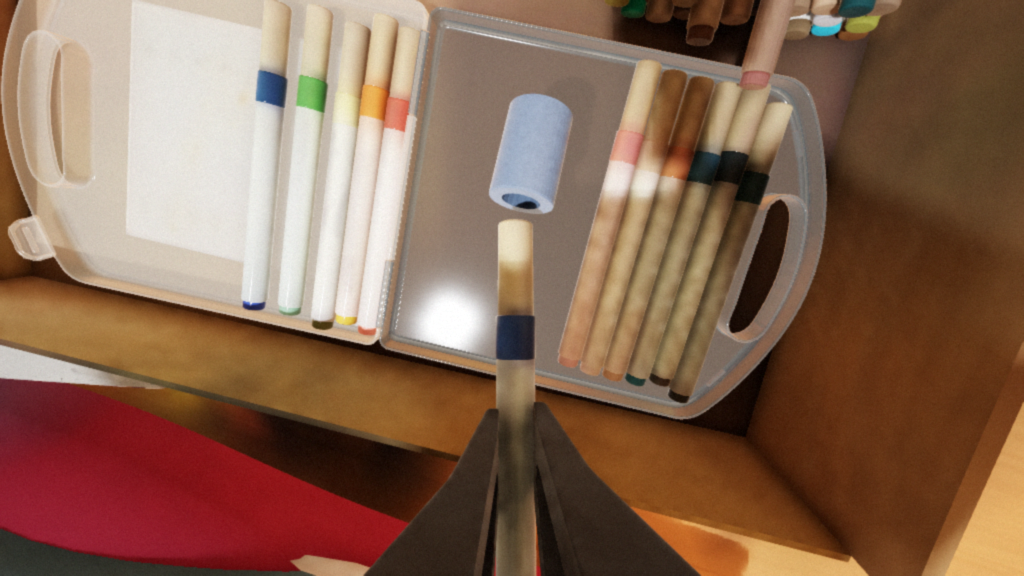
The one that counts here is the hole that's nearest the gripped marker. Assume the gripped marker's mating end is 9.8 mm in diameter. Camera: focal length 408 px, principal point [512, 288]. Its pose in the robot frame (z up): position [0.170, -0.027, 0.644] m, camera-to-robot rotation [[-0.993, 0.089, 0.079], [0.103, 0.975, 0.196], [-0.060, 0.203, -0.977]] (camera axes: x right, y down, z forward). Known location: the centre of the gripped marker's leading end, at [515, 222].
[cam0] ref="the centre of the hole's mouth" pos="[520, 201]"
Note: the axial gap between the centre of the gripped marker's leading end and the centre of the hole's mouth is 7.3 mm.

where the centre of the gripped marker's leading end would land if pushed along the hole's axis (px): [521, 198]
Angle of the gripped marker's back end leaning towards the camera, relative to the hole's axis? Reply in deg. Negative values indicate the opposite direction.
-1
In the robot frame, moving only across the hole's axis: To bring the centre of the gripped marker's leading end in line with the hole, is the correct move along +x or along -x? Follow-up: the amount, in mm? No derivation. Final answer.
+x, 0.2 mm
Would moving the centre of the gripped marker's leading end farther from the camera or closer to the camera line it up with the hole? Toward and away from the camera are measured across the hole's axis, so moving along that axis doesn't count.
farther
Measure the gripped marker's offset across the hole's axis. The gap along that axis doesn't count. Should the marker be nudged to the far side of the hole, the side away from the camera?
Yes
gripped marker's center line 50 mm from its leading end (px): [515, 403]
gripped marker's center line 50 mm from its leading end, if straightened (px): [474, 399]
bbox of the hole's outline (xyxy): [501, 193, 540, 209]
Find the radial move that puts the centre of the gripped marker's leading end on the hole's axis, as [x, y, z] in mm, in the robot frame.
[0.2, 0.9, -2.6]
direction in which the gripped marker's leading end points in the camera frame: [0.00, -1.00, 0.10]
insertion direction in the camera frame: [0.22, -0.97, 0.13]
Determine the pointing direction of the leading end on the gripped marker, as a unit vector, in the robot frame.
[-0.08, -0.95, -0.30]
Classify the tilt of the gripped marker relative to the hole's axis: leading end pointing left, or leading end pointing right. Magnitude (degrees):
left, 13°
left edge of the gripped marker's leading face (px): [498, 222]
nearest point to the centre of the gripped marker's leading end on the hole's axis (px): [515, 225]
